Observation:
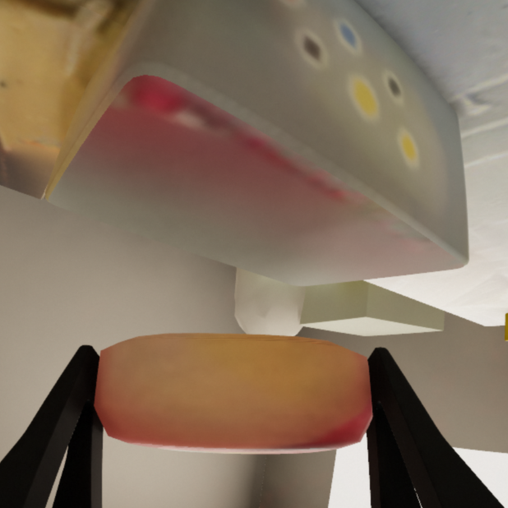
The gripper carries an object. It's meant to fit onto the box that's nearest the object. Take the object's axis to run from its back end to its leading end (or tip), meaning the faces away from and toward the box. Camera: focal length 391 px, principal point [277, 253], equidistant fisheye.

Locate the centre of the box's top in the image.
[259, 233]
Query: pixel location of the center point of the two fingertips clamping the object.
[232, 358]
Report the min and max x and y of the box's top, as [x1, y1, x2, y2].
[40, 55, 474, 287]
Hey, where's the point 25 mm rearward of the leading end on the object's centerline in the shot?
[236, 444]
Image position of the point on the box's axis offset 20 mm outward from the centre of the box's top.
[251, 288]
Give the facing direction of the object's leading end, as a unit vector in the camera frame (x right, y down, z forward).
[-0.01, -0.87, 0.50]
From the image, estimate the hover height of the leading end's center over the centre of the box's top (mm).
55.0 mm
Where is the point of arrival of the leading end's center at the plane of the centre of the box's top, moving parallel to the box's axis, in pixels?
[254, 258]
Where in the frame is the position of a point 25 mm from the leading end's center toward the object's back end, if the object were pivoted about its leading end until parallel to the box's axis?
[229, 442]
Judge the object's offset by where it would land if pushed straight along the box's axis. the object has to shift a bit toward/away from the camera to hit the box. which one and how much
toward, 33.6 mm
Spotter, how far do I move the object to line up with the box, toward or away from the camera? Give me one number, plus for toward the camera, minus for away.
+33.6 mm
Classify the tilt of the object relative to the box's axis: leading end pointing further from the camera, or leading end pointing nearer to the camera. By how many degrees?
further, 14°
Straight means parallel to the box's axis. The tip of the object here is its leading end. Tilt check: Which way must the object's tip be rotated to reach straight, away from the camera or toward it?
The tip must be rotated 14° toward the camera.
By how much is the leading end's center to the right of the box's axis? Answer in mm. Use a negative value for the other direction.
-0.5
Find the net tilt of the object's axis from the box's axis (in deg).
16°
